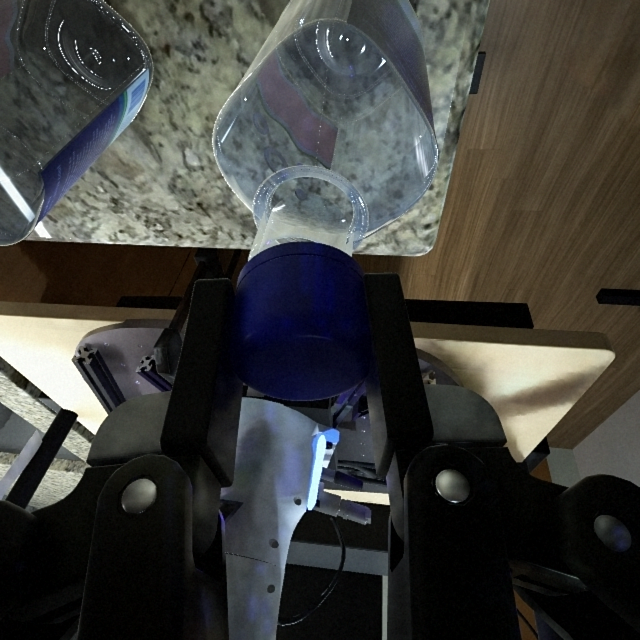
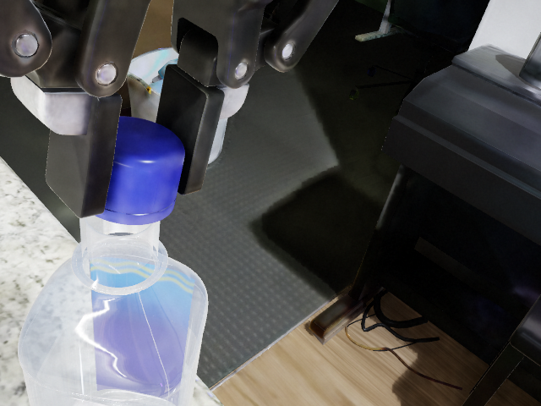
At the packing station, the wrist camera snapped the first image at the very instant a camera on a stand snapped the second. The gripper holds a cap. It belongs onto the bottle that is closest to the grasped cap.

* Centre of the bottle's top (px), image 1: x=298, y=272
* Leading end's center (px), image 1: x=302, y=291
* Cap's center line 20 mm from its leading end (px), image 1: x=303, y=362
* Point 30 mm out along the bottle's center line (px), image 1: x=275, y=377
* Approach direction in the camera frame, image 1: [0.12, -0.77, 0.62]
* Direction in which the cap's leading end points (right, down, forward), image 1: [-0.03, -0.77, 0.63]
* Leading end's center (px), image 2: x=126, y=196
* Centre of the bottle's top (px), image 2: x=120, y=213
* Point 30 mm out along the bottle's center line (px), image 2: x=120, y=134
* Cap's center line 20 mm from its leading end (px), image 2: x=136, y=141
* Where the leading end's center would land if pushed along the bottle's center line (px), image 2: x=126, y=211
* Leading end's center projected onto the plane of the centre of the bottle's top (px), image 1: x=306, y=273

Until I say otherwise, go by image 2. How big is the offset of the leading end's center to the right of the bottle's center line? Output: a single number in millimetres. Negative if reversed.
2

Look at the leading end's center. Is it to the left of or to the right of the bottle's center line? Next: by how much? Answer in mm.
Right, 2 mm

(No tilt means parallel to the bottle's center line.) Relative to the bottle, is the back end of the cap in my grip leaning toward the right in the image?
Yes

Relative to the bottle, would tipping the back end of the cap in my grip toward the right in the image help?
No

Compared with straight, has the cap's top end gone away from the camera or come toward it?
Away

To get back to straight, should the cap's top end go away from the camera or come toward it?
Toward

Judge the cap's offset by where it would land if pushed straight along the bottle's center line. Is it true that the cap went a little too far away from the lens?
Yes

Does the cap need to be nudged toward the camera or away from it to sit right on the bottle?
Toward it

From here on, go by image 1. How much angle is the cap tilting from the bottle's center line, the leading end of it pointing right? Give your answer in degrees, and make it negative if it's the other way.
-9
